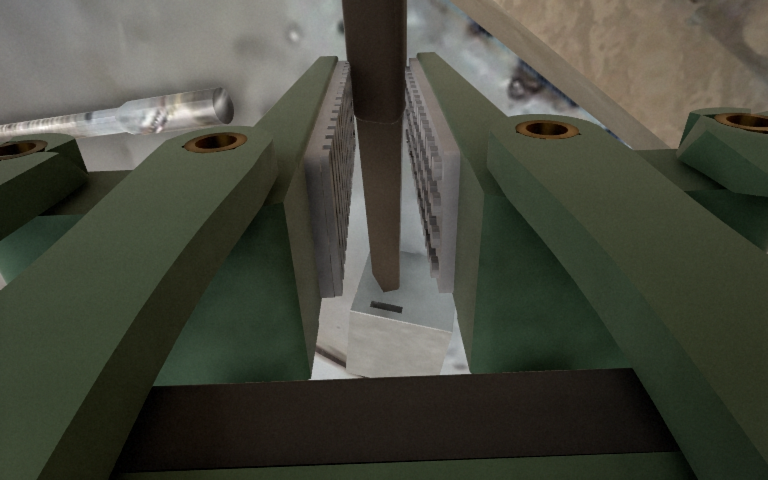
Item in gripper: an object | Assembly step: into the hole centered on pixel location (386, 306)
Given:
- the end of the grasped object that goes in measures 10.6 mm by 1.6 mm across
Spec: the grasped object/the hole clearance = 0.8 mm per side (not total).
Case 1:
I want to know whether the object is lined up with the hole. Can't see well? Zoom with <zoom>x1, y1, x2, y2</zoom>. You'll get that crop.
<zoom>300, 200, 450, 350</zoom>
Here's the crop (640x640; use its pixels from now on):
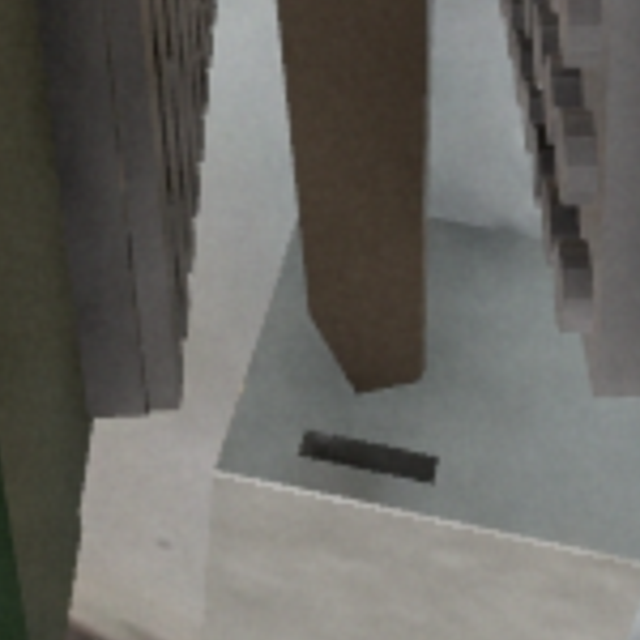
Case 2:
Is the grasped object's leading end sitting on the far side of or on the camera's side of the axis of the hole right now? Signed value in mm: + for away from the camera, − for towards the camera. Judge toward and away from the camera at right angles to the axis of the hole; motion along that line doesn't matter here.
+5
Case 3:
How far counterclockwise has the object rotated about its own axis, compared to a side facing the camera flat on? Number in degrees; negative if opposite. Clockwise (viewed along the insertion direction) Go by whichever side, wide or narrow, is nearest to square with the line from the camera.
-19
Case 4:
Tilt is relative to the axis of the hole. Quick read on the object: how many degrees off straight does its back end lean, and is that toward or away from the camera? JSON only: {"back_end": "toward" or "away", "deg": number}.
{"back_end": "toward", "deg": 5}
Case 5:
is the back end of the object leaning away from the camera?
no
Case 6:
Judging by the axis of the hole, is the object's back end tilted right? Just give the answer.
No
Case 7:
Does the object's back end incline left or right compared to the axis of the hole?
Left
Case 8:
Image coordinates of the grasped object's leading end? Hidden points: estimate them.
(367, 389)
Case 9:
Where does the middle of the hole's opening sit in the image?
(368, 456)
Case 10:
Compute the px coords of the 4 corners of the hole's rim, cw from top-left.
(305, 428), (439, 456), (433, 484), (297, 455)
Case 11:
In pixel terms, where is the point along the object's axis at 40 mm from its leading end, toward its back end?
(353, 66)
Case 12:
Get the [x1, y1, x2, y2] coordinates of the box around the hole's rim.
[297, 428, 439, 484]
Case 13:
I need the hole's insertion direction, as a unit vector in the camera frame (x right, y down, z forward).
[-0.09, 0.74, 0.66]
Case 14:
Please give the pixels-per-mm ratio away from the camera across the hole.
8.6
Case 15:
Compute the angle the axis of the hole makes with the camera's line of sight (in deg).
41°
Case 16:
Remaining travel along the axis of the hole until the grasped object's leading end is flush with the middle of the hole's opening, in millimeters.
3 mm
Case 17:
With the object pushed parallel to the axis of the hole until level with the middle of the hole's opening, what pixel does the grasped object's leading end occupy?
(364, 409)
